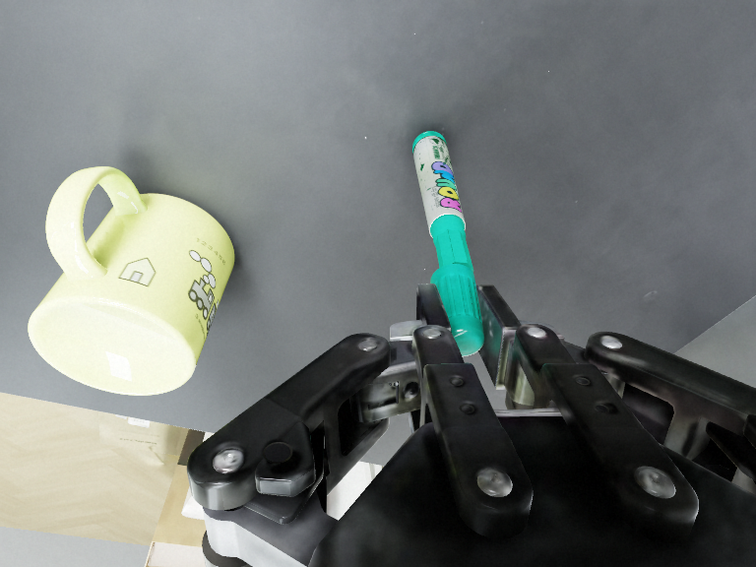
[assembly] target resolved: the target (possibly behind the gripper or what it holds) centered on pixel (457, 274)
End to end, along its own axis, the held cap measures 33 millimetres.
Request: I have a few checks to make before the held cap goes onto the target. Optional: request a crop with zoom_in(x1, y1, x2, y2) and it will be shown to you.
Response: zoom_in(390, 250, 510, 370)
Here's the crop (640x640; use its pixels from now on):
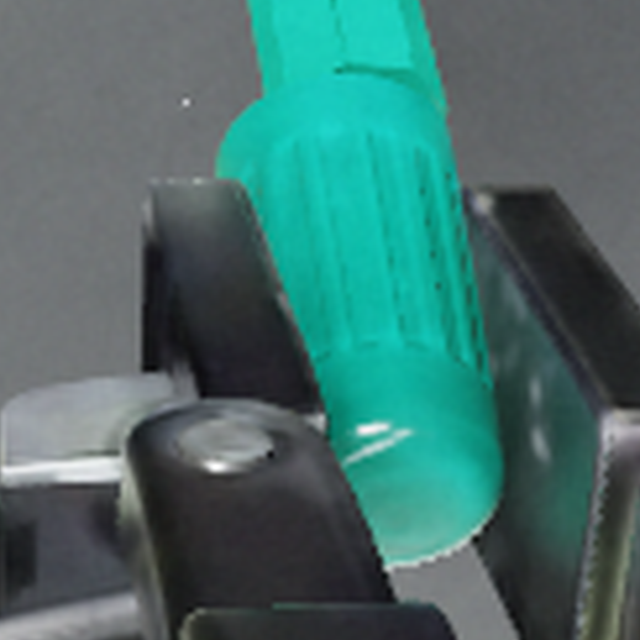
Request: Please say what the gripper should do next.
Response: Move the held cap 2.7 mm to the right and 1.6 mm away from the viewer. Then push it straight on.
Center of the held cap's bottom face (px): (331, 160)
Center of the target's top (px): (361, 128)
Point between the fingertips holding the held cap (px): (330, 319)
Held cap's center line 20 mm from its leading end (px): (365, 362)
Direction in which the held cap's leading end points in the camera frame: [0.01, -0.69, 0.73]
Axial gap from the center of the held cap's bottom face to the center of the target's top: 4.5 mm
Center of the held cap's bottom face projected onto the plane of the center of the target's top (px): (322, 119)
